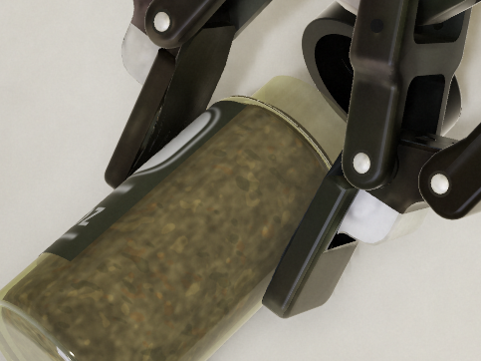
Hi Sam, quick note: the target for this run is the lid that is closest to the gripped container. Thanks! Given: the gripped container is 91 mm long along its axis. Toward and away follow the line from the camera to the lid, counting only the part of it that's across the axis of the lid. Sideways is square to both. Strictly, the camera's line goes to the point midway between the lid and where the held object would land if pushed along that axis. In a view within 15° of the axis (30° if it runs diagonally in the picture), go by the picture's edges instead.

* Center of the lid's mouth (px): [366, 89]
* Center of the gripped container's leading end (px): [316, 131]
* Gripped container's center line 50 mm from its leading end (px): [175, 260]
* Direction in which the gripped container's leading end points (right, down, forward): [0.66, -0.60, 0.45]
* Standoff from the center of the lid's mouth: 19.0 mm
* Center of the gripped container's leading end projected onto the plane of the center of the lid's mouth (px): [365, 84]
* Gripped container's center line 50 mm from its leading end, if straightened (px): [176, 263]
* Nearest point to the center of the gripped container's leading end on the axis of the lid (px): [317, 135]

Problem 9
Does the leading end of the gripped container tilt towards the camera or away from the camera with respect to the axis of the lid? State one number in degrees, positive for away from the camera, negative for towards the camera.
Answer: 1

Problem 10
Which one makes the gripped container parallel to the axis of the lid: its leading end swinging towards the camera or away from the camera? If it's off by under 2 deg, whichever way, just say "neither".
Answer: neither

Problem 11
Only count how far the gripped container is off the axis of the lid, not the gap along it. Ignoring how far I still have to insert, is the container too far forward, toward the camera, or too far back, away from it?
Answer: It's too far forward.

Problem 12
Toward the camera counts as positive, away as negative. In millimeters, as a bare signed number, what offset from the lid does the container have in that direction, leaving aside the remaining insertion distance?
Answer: 1.2
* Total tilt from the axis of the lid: 1 deg
